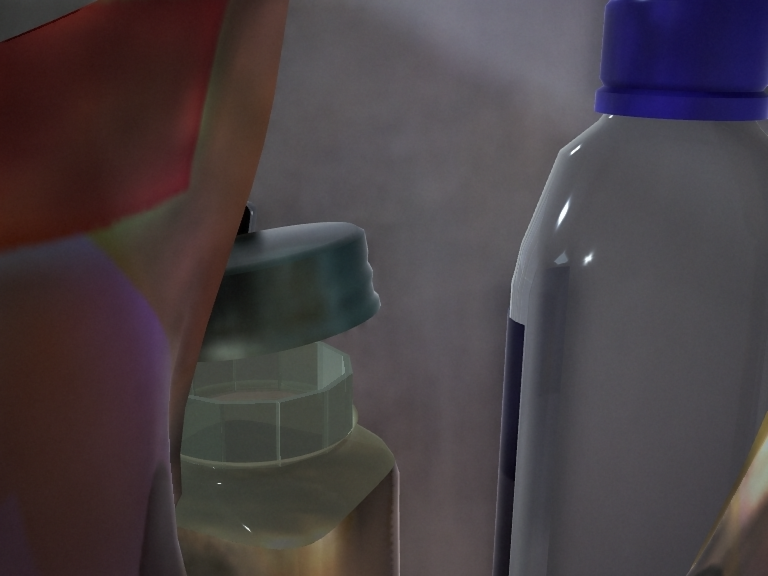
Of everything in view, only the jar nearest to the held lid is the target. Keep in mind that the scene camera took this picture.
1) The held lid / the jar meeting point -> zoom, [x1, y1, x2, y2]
[80, 100, 510, 530]
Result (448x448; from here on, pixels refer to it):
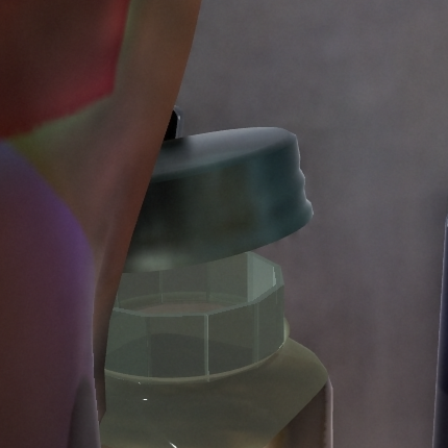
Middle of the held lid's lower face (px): (198, 234)
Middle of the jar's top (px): (180, 276)
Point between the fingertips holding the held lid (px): (151, 178)
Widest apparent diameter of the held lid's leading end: 236 px
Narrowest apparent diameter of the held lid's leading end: 55 px
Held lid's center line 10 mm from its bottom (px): (187, 183)
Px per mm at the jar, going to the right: 5.4
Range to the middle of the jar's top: 17.4 cm
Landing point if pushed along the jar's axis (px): (198, 265)
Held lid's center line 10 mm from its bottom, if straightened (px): (197, 183)
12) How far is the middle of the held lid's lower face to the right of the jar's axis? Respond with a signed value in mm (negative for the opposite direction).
+3.4
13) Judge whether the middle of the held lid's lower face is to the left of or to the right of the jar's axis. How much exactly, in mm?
3.4 mm right
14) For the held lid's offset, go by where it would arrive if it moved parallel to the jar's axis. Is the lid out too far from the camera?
Yes
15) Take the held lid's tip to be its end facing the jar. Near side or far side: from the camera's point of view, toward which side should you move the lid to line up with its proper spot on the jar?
Near side
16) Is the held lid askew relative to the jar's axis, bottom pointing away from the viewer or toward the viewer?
Toward
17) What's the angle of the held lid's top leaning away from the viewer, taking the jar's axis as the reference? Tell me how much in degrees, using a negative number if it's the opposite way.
+4
